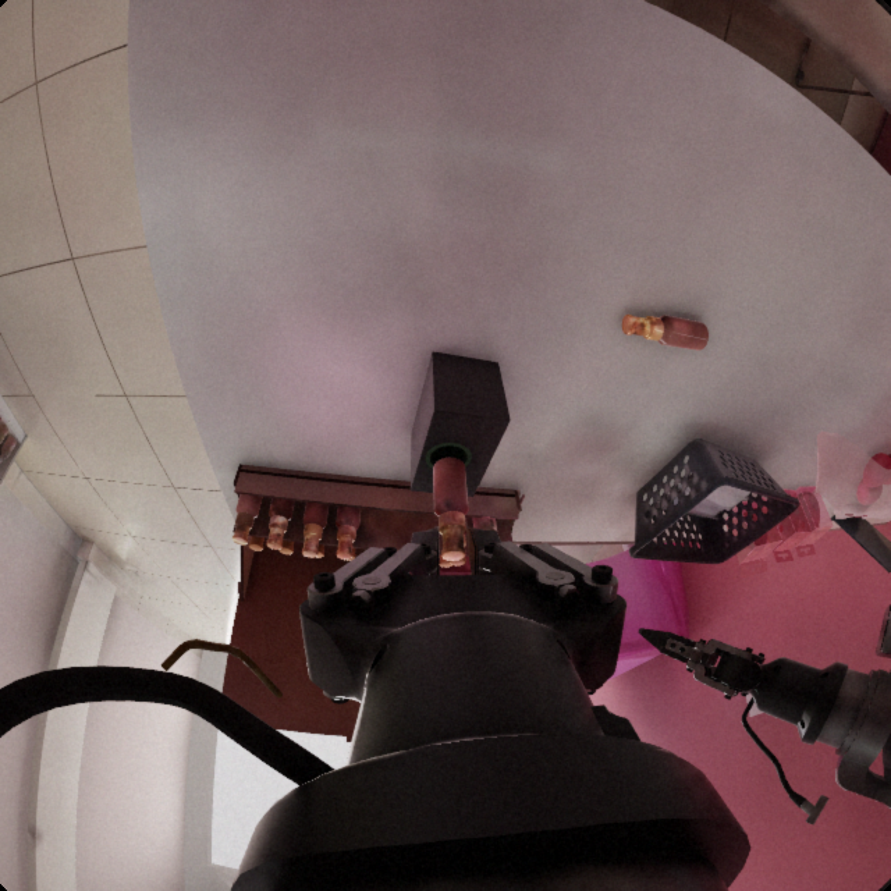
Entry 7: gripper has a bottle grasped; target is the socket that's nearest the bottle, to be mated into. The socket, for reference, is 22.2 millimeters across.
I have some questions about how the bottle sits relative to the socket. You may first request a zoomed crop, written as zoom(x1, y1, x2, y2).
zoom(360, 410, 530, 580)
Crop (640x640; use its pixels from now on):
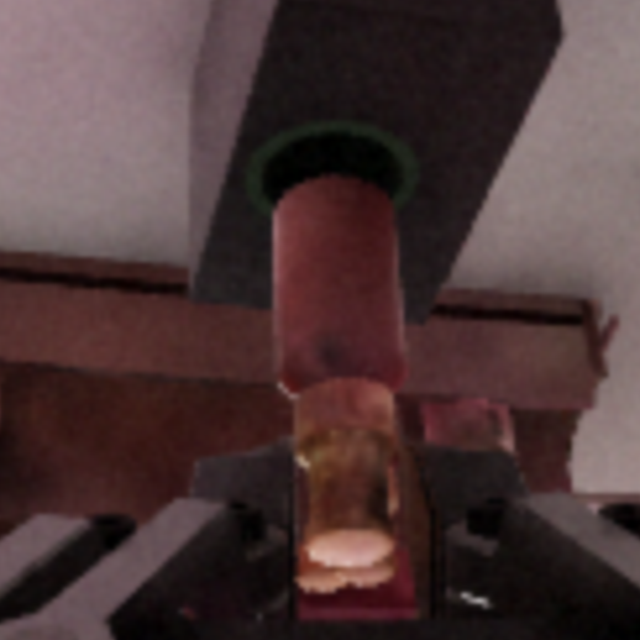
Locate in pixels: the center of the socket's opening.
(331, 179)
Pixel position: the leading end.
(333, 207)
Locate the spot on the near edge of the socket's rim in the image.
(328, 132)
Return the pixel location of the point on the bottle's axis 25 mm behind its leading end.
(341, 344)
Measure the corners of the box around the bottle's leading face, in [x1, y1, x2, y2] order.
[273, 171, 392, 241]
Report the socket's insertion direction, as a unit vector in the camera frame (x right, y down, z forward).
[-0.04, -0.75, 0.66]
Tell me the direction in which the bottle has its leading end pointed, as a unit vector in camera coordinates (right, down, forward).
[-0.04, -0.78, 0.62]
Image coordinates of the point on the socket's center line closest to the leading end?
(332, 199)
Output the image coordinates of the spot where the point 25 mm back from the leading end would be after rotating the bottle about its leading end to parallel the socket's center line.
(341, 340)
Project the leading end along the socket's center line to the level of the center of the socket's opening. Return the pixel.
(332, 187)
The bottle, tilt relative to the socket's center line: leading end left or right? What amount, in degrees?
0 deg
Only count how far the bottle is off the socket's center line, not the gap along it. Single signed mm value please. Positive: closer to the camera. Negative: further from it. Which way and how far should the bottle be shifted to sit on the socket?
2.0
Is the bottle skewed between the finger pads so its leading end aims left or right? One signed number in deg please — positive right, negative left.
-1
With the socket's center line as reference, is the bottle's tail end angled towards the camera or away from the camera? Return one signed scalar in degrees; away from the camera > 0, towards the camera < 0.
3
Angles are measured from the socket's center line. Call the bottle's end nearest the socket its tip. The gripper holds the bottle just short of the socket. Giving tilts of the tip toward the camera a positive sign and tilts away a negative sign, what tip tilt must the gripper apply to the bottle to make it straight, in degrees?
-3°
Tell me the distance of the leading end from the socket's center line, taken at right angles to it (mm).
2.0
